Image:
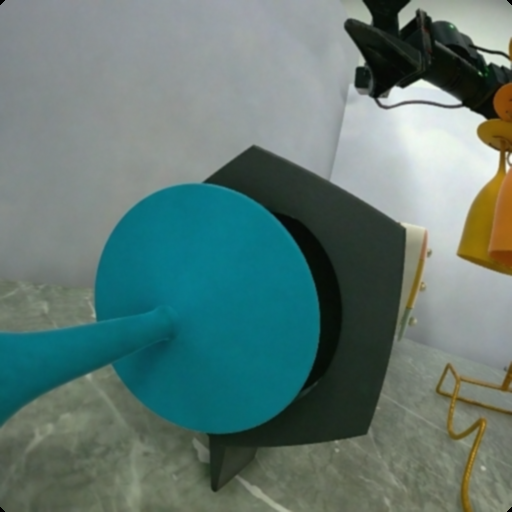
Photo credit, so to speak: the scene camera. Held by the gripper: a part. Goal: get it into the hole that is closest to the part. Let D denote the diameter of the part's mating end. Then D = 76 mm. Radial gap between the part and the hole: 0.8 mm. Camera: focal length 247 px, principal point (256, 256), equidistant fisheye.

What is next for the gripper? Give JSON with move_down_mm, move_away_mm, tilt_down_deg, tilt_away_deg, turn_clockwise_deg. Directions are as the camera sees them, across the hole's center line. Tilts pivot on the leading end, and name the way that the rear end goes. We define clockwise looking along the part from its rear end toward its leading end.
{"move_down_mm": -0.6, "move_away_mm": -1.1, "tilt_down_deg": -8, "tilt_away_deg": 14, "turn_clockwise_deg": 0}
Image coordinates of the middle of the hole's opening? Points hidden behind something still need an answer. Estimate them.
(230, 309)
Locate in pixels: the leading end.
(181, 317)
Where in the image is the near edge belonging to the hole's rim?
(340, 292)
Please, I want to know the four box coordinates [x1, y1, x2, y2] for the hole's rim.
[162, 202, 340, 411]
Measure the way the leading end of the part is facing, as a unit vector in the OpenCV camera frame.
[0.27, 0.03, 0.96]
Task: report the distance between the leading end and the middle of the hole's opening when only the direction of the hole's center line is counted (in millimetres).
22.5
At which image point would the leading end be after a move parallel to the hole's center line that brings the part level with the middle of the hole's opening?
(228, 311)
